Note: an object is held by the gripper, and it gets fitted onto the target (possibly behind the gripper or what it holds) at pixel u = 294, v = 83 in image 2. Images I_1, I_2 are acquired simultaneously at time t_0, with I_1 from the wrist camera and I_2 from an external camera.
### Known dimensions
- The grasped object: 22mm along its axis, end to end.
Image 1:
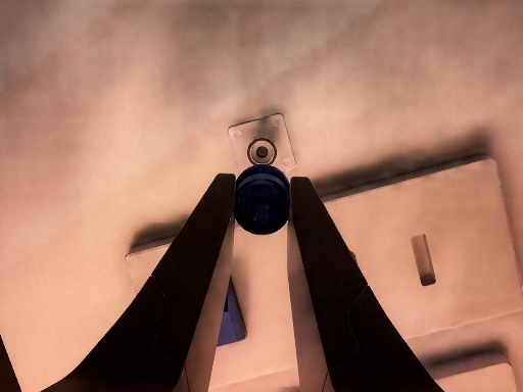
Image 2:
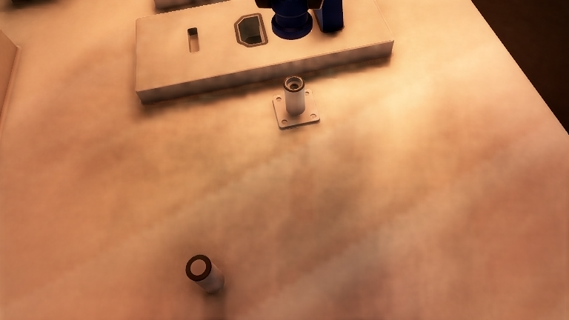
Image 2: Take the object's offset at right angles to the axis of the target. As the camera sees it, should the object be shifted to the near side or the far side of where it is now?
the near side
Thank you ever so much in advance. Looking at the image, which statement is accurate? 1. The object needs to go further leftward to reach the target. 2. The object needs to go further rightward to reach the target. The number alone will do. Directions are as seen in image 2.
1
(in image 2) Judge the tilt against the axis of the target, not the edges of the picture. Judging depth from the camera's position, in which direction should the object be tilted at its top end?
Toward the camera's position
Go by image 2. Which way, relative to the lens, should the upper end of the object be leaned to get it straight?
Toward the lens
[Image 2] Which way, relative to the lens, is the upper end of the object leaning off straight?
Away from the lens
